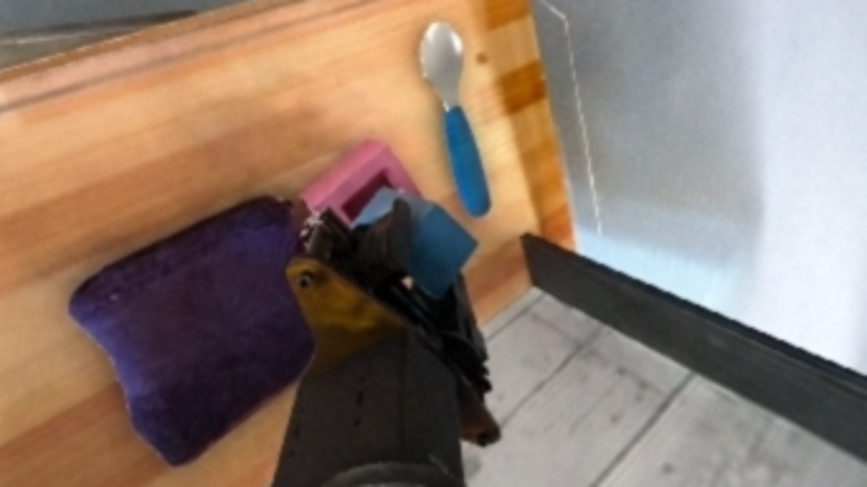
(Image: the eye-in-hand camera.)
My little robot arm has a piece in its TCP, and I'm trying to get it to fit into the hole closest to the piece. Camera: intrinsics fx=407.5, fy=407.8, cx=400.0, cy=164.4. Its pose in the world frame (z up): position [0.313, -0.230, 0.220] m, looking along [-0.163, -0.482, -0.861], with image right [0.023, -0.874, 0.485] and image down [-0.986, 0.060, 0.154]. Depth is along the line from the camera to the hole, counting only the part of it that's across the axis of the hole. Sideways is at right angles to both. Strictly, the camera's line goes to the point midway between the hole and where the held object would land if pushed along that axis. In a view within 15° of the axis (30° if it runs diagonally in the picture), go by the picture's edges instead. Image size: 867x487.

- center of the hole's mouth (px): (379, 207)
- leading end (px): (384, 223)
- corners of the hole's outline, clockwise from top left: (339, 206), (386, 165), (416, 208), (373, 249)
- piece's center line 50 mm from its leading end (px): (426, 246)
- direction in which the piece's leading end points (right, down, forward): [-0.40, -0.07, 0.91]
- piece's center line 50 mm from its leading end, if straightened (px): (435, 255)
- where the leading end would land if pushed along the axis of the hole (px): (380, 220)
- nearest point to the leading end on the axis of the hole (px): (383, 210)

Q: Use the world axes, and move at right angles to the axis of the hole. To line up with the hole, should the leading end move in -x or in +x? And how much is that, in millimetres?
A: +x, 8 mm

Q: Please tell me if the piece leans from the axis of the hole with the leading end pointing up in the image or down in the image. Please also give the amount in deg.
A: down, 1°

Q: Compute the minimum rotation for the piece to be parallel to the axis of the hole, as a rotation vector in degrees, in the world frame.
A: [5, -5, 0]

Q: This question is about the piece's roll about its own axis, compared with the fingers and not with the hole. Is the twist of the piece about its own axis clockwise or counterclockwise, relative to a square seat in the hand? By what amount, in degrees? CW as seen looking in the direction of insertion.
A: counterclockwise, 6°

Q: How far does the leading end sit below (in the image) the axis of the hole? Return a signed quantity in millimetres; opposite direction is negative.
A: +6

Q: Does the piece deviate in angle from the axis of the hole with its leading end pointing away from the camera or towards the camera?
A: away

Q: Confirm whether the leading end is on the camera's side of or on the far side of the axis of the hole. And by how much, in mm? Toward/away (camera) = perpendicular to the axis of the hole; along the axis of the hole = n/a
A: far side, 5 mm

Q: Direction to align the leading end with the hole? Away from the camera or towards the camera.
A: towards
